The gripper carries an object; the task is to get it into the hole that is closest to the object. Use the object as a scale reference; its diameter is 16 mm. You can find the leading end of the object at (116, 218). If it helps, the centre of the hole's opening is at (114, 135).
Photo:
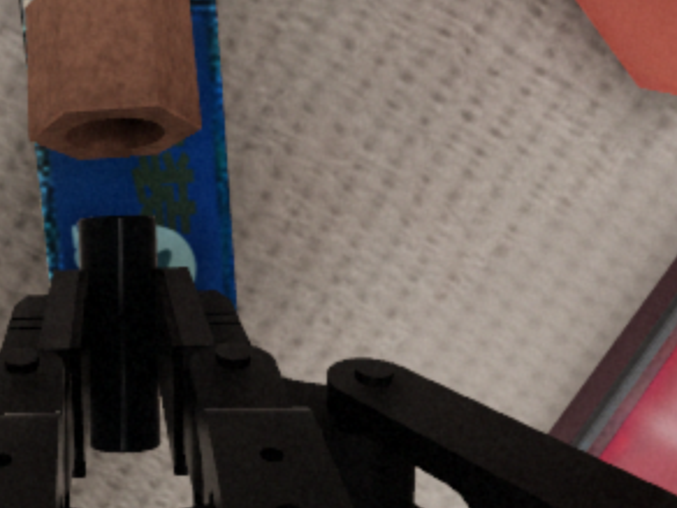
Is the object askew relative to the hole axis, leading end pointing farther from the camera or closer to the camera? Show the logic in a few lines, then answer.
If it were straight, the object would be seen about 77° from end-on
It's seen about 86° from end-on
Its tail end leans 86 - 77 = 9° farther from the camera, so its leading end points closer to the camera
=> Closer

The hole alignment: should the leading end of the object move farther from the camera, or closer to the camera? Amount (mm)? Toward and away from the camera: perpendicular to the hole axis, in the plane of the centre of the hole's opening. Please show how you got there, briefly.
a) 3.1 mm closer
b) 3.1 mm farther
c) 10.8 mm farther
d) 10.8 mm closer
Leading end at (116, 218), hole at (114, 135)
Gap along the axis ≈ 14.2 mm
Pushed straight in, it lands at (112, 152)
Its miss has a component of 16.8 px farther from the camera
Scale that way ≈ 1.55 px/mm
Offset = 16.8 / 1.55 = 10.8 mm
=> d
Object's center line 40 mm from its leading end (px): (124, 423)
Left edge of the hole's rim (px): (64, 138)
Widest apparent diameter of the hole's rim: 100 px
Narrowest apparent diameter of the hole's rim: 33 px
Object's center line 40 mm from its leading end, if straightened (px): (129, 427)
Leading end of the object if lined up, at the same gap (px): (119, 205)
